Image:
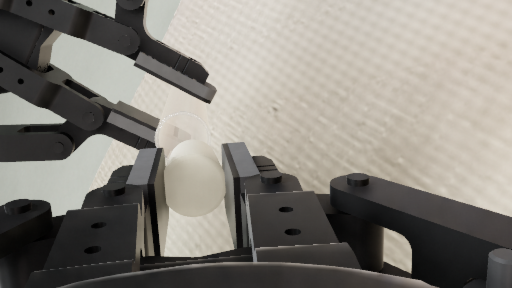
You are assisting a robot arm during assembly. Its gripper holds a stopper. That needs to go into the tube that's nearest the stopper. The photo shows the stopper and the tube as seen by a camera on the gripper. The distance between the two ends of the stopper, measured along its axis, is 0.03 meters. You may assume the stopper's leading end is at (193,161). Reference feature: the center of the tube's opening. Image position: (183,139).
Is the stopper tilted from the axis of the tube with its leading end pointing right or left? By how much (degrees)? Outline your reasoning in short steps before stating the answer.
Leading end at (193,161)
30 mm back along its center line: (193,186)
If it were straight, that would be at (192,189)
The difference has a component of 1.3 px right
At about 3.47 px/mm, that's 1.3 / 3.47 = 0.4 mm
Its rear end leans asin(0.4 / 30) = 1° that way, so its leading end points left
So: 1 degree left
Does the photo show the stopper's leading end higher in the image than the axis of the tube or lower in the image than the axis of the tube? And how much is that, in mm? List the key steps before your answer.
Leading end at (193,161), tube at (183,139)
Gap along the axis ≈ 11.2 mm
Pushed straight in, it lands at (193,153)
Its miss has a component of 14.9 px toward the bottom of the picture
Scale that way ≈ 2.67 px/mm
Offset = 14.9 / 2.67 = 5.6 mm
So: 5.6 mm lower
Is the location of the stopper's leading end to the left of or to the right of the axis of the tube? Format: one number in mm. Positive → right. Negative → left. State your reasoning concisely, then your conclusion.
Leading end at (193,161), tube at (183,139)
Gap along the axis ≈ 11.2 mm
Pushed straight in, it lands at (193,153)
Its miss has a component of 9.6 px right
Scale that way ≈ 2.77 px/mm
Offset = 9.6 / 2.77 = 3.5 mm
So: +3.5
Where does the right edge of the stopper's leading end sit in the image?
(216,161)
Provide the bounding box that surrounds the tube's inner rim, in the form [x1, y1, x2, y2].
[158, 115, 207, 162]
